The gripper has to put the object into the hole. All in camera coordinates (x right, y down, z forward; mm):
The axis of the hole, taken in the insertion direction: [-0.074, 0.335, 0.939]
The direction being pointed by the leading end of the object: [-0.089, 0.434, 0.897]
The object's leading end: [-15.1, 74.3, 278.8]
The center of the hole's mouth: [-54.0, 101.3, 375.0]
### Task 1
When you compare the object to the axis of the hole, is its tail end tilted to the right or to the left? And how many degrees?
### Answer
1° right

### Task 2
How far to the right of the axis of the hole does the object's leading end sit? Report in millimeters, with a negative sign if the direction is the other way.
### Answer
+31.4

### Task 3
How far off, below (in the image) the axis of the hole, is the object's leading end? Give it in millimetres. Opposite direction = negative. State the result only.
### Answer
+6.9

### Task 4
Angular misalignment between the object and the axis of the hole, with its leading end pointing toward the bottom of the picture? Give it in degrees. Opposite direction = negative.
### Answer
+6
